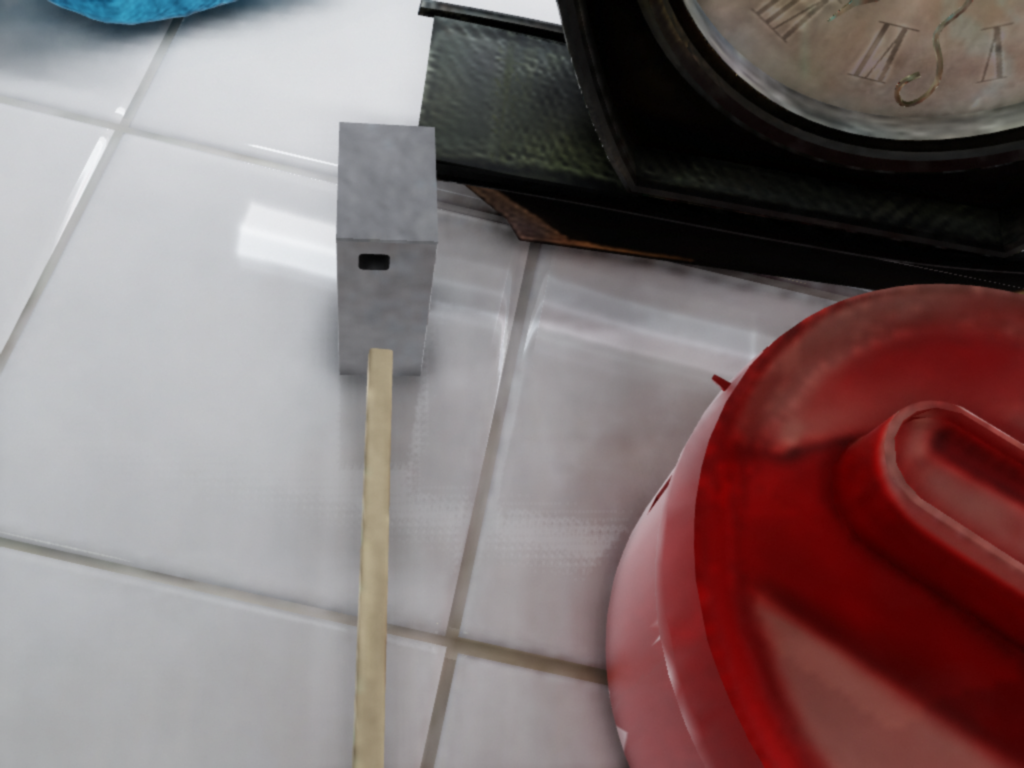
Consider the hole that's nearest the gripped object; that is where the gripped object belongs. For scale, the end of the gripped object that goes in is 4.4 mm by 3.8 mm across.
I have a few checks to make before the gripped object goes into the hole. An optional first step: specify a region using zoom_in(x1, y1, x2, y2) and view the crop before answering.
zoom_in(220, 240, 540, 560)
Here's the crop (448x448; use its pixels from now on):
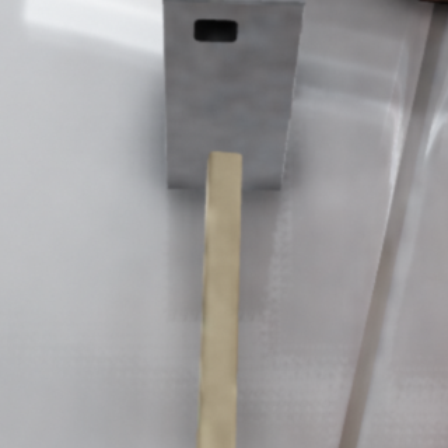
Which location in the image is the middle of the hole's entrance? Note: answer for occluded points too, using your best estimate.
(215, 31)
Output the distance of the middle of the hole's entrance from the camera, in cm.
19.3 cm
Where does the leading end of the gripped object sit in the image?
(224, 159)
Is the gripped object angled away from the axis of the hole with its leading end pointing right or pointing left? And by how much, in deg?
Right, 1°
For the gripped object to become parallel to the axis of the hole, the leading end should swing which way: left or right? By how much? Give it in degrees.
Left, 1°
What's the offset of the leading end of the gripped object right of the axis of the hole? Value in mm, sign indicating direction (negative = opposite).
1.3
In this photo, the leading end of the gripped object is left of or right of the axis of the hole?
Right
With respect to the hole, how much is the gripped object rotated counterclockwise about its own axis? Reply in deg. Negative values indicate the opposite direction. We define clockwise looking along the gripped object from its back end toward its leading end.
-5
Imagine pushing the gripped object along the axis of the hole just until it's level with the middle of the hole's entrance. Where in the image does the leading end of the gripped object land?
(224, 49)
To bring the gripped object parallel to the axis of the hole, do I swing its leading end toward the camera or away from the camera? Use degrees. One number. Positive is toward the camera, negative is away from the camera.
2
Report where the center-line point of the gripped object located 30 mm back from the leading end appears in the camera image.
(218, 365)
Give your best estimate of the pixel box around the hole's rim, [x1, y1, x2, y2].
[193, 19, 238, 42]
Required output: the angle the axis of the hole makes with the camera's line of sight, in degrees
55°
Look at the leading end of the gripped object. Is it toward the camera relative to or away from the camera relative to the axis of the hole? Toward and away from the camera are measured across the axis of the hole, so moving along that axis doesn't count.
Away
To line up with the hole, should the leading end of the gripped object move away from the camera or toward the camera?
Toward
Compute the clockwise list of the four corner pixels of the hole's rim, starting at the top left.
(194, 19), (238, 20), (236, 42), (193, 41)
